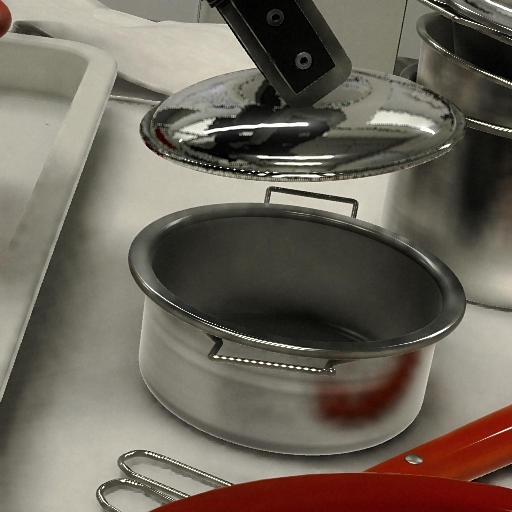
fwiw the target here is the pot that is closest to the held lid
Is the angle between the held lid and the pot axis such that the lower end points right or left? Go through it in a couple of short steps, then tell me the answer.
Lower end at (302, 126)
10 mm back along its center line: (302, 93)
If it were straight, that would be at (307, 93)
The difference has a component of 5.5 px left
At about 3.46 px/mm, that's 5.5 / 3.46 = 1.6 mm
Its rear end leans asin(1.6 / 10) = 9° that way, so its lower end points right
Answer: Right
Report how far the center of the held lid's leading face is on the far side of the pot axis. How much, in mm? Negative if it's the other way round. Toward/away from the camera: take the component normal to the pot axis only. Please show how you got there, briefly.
Lower end at (302, 126), pot at (298, 267)
Gap along the axis ≈ 38.5 mm
Pushed straight on, it lands at (283, 245)
Its miss has a component of 19.0 px away from the camera
Scale that way ≈ 1.35 px/mm
Offset = 19.0 / 1.35 = 14.1 mm
Answer: +14.1
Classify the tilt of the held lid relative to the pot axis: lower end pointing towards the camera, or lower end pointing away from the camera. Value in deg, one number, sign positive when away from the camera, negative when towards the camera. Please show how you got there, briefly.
Lower end at (302, 126)
10 mm back along its center line: (302, 93)
If it were straight, that would be at (307, 93)
The difference has a component of 0.2 px towards the camera
At about 0.99 px/mm, that's 0.2 / 0.99 = 0.2 mm
Its rear end leans asin(0.2 / 10) = 1° that way, so its lower end points away from the camera
Answer: +1
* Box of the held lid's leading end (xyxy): [140, 79, 466, 185]
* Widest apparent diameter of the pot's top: 340 px
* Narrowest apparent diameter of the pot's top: 141 px
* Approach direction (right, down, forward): [-0.14, 0.90, 0.41]
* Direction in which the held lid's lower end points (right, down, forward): [0.03, 0.91, 0.41]
